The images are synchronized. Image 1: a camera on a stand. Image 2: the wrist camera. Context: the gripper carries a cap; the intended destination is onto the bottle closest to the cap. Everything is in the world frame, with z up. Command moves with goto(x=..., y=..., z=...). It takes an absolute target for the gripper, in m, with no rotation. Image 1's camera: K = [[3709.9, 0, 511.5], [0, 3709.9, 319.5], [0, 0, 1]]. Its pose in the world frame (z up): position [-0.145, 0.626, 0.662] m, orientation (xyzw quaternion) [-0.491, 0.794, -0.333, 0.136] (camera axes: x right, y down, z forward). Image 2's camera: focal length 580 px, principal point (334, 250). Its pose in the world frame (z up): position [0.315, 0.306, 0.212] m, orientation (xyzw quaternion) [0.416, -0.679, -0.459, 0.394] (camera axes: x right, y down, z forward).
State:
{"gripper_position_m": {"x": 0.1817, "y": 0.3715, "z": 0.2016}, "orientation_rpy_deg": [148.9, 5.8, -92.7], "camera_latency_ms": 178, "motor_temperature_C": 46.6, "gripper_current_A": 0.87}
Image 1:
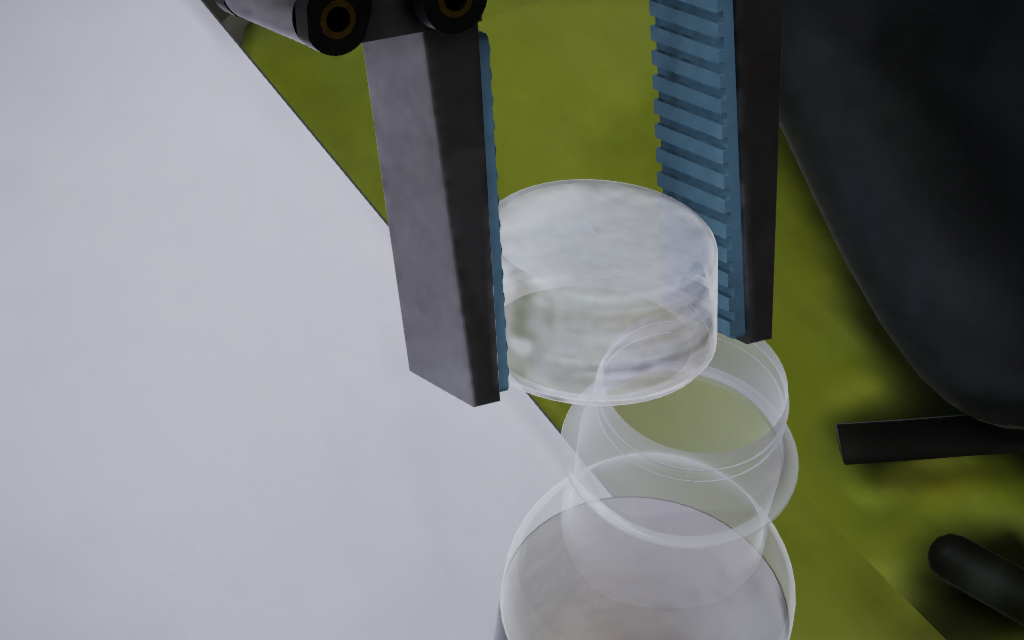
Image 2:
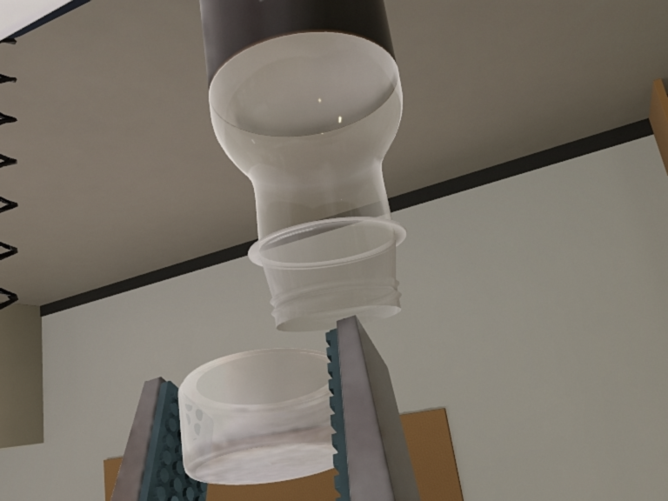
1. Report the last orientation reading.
[148.9, 5.8, -92.7]
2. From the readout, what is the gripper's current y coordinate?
0.3715 m
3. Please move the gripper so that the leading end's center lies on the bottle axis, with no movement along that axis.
goto(x=0.1752, y=0.3524, z=0.2016)
